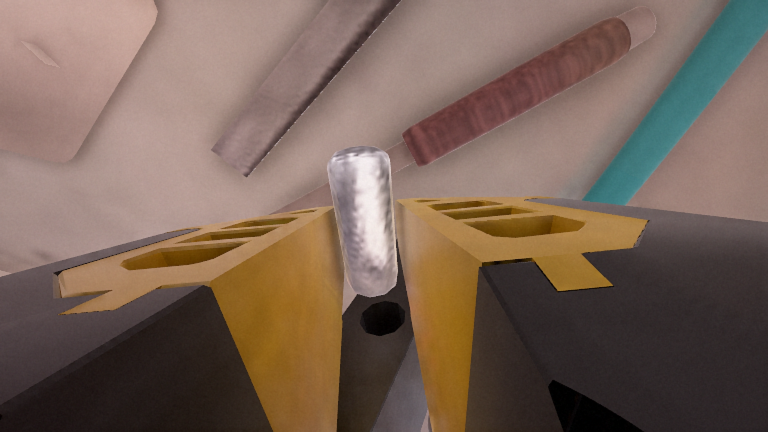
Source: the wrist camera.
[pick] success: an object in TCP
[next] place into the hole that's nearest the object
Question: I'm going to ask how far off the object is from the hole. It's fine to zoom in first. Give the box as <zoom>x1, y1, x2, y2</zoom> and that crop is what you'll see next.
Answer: <zoom>140, 42, 530, 432</zoom>
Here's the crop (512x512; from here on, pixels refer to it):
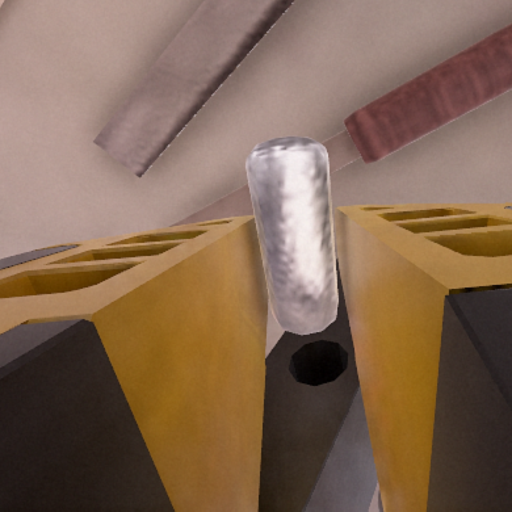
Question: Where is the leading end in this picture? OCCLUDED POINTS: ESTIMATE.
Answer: (306, 316)
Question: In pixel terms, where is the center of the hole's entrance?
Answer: (318, 361)
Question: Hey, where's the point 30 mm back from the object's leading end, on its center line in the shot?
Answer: (290, 187)
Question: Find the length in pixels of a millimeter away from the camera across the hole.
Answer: 3.0
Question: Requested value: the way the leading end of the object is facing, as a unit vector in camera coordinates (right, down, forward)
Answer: [0.08, 0.86, 0.51]
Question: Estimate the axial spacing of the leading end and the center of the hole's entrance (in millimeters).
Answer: 18.0 mm
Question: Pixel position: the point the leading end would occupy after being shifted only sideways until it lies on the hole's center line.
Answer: (305, 301)
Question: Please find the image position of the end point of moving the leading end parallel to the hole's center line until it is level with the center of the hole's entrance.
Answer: (320, 378)
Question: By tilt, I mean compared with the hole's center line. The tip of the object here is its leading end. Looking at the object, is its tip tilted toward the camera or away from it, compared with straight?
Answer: away
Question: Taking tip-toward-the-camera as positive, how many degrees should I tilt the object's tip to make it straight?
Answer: 4 degrees
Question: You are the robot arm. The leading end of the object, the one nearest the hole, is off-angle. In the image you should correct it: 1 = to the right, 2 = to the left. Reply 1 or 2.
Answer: 1
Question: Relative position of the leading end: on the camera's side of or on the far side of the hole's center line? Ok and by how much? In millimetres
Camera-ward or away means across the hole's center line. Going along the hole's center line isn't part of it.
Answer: camera's side, 5.2 mm
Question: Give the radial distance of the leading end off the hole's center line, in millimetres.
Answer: 5.2 mm
